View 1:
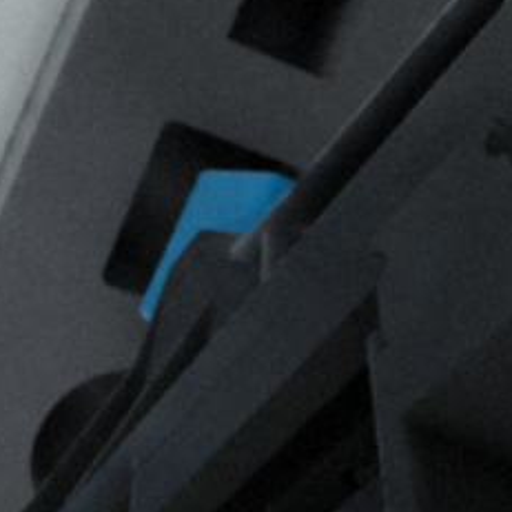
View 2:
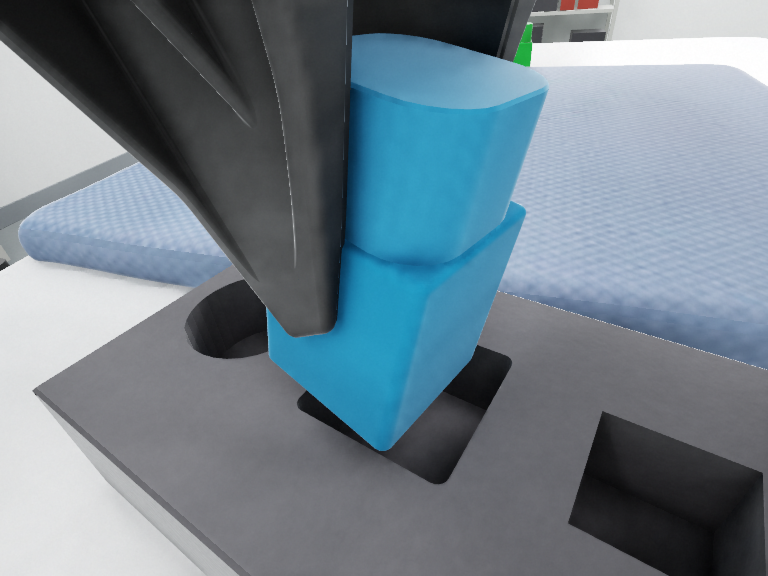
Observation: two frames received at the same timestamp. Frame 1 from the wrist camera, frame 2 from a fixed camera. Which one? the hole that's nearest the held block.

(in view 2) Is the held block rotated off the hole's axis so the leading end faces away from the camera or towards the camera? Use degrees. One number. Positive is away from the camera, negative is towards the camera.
6
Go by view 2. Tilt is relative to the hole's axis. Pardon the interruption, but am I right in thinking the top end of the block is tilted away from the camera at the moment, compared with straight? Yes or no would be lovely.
No
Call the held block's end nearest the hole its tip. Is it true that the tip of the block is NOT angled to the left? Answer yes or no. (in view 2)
no
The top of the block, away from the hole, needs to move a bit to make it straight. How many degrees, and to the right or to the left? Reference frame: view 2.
11° to the left
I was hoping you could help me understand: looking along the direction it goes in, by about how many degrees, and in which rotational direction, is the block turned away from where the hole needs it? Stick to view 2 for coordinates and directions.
6° clockwise
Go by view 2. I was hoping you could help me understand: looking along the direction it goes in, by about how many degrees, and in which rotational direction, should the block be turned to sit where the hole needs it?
6° counterclockwise
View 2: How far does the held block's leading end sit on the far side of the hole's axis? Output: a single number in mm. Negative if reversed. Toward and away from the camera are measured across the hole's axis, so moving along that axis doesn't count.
-1.3
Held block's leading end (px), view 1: (238, 270)
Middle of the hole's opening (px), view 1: (212, 227)
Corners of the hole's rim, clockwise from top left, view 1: (166, 116), (318, 176), (255, 332), (98, 282)
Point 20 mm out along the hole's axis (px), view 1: (238, 255)
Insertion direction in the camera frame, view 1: [-0.29, -0.08, 0.95]
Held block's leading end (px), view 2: (373, 355)
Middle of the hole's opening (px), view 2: (407, 381)
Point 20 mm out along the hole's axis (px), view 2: (403, 315)
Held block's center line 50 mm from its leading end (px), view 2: (412, 127)
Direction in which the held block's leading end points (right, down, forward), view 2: [-0.13, 0.74, 0.66]
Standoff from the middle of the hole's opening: 10.5 mm
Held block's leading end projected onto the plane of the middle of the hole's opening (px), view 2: (377, 388)
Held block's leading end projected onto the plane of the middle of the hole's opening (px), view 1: (224, 255)
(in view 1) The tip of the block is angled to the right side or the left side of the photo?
It is angled to the left side.
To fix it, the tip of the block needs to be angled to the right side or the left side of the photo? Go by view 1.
It needs to be angled to the right side.
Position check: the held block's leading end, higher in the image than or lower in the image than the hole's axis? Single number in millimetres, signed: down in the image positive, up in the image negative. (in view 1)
6.6
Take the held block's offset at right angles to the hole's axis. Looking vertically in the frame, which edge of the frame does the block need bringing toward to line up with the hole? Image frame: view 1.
The top edge
